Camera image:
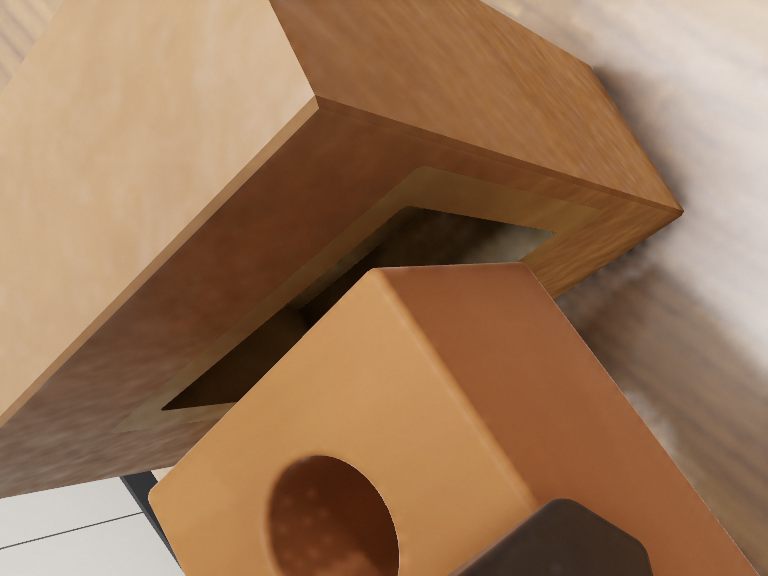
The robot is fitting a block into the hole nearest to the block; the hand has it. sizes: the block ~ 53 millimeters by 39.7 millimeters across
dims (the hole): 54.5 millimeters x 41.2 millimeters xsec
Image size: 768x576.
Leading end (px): [339, 372]
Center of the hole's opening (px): [362, 320]
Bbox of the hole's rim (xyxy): [158, 205, 558, 411]
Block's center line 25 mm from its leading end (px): [430, 521]
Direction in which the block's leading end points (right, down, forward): [-0.53, -0.79, 0.32]
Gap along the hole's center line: 7.2 mm
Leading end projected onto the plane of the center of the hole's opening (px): [320, 330]
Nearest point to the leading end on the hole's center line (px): [380, 360]
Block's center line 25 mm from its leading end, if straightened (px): [408, 533]
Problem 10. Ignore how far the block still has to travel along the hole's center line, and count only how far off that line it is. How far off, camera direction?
3.5 mm too close to the camera.
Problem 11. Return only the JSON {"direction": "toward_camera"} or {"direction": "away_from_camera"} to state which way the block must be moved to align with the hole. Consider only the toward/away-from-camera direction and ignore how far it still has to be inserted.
{"direction": "away_from_camera"}
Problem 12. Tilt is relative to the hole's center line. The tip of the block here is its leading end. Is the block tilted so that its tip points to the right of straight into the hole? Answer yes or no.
no
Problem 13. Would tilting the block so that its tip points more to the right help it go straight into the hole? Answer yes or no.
yes
